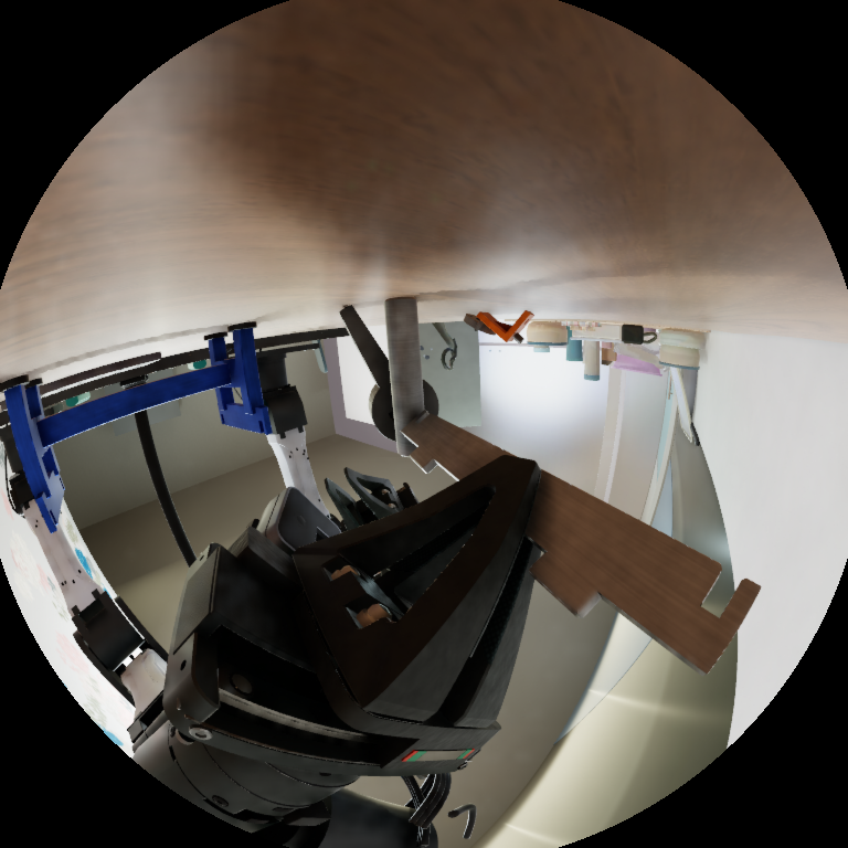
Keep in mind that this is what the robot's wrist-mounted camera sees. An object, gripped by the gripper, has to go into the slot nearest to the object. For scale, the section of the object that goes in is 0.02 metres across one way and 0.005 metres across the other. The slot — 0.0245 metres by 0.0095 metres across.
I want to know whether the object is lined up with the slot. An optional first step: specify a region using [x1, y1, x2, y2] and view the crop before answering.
[350, 360, 480, 490]
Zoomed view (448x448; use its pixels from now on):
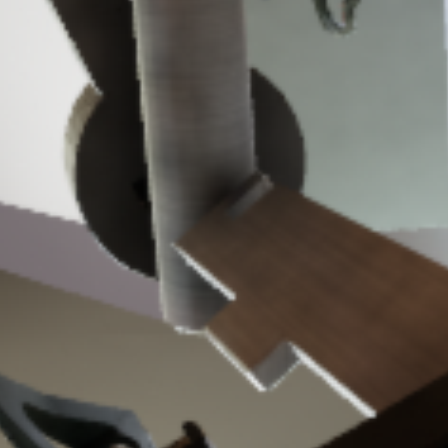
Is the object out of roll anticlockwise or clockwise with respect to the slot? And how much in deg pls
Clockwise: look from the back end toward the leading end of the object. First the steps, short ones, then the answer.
Across its leading end, its midline runs from [180, 253] to [263, 180]
Matched to the slot, that would run from [176, 248] to [267, 185]
So it's rolled about 7° anticlockwise
=> Anticlockwise, 7°
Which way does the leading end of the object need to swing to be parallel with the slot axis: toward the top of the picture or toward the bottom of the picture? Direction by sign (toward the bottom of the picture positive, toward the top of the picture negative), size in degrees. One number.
-3
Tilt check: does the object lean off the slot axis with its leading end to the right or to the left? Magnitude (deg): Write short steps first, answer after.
Leading end at [222, 216]
50 mm back along its center line: [343, 296]
If it were straight, that would be at [312, 315]
The difference has a component of 30.8 px to the right
At about 6.94 px/mm, that's 30.8 / 6.94 = 4.4 mm
Its back end leans asin(4.4 / 50) = 5° that way, so its leading end points to the left
=> Left, 5°
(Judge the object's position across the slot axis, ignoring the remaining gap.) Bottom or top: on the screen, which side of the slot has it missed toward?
bottom
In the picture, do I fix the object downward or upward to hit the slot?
Fix it upward in the picture.
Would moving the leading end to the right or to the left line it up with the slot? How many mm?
Right, 0.9 mm
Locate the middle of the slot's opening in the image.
[193, 171]
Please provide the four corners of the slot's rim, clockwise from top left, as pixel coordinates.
[130, 185], [232, 121], [254, 159], [154, 222]
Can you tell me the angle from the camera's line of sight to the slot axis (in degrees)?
18°
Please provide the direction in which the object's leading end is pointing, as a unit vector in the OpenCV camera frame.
[-0.36, -0.22, 0.91]
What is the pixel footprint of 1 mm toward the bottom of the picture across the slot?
4.8
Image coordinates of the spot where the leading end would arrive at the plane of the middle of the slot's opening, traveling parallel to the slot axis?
[189, 180]
